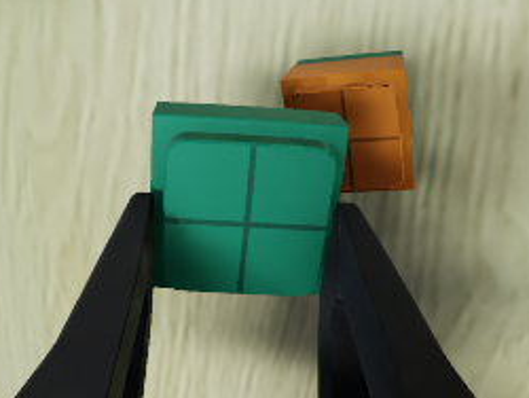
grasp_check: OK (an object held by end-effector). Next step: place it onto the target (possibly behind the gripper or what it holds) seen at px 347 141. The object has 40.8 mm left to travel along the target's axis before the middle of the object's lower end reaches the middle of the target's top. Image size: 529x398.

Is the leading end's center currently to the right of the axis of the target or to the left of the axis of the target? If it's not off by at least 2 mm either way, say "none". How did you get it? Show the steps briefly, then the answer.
Leading end at (241, 190), target at (347, 141)
Gap along the axis ≈ 40.8 mm
Pushed straight on, it lands at (285, 125)
Its miss has a component of 63.8 px left
Scale that way ≈ 4.04 px/mm
Offset = 63.8 / 4.04 = 15.8 mm
So: left

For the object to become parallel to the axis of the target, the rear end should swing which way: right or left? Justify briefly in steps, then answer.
Leading end at (241, 190)
10 mm back along its center line: (245, 213)
If it were straight, that would be at (225, 215)
The difference has a component of 17.3 px right
At about 6.02 px/mm, that's 17.3 / 6.02 = 2.9 mm
Its rear end leans asin(2.9 / 10) = 17° that way, so its leading end points left
So: left

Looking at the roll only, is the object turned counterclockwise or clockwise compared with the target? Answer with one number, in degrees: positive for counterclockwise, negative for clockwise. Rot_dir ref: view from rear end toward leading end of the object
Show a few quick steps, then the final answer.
Across its leading end, its midline runs from (154, 186) to (325, 195)
Matched to the target, that would run from (157, 206) to (326, 175)
So it's rolled about 15° clockwise
So: -15

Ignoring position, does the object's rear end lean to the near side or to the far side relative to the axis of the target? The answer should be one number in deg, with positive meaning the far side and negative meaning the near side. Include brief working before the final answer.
Leading end at (241, 190)
10 mm back along its center line: (245, 213)
If it were straight, that would be at (225, 215)
The difference has a component of 8.5 px to the near side
At about 5.17 px/mm, that's 8.5 / 5.17 = 1.6 mm
Its rear end leans asin(1.6 / 10) = 9° that way, so its leading end points to the far side
So: -9

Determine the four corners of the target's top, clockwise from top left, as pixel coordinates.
(286, 93), (396, 83), (405, 189), (302, 193)

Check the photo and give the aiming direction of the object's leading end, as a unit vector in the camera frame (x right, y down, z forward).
[0.06, -0.44, 0.90]

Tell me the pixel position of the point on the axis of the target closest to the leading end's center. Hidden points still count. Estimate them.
(327, 214)

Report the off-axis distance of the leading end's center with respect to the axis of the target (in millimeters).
16.1 mm
